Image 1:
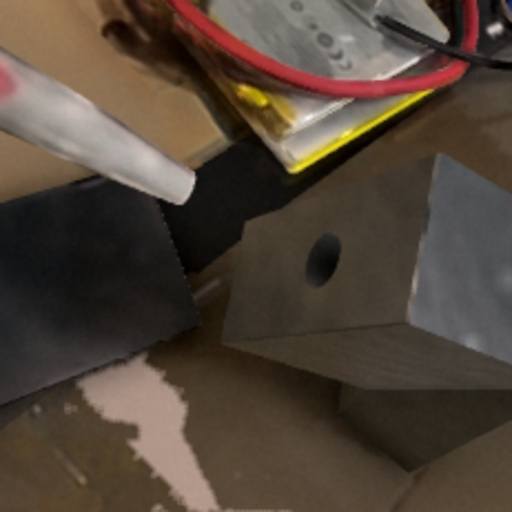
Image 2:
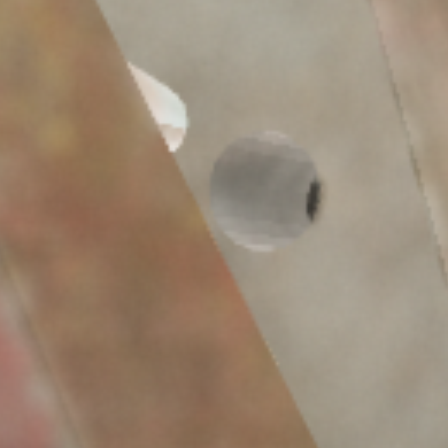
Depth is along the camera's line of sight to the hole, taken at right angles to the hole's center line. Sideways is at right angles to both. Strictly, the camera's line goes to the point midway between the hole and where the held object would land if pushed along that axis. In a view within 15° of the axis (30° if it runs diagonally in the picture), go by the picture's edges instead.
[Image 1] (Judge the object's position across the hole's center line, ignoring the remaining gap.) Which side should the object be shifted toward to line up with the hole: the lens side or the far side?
the lens side
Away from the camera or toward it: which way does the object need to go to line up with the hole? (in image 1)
toward
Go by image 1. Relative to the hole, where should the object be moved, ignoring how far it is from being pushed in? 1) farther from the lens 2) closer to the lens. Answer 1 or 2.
2
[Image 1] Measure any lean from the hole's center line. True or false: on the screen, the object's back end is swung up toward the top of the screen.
True
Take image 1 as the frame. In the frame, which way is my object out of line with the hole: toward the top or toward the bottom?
top
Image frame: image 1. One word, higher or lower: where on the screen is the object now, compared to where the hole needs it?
higher
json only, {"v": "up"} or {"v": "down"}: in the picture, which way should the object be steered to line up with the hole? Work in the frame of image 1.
{"v": "down"}
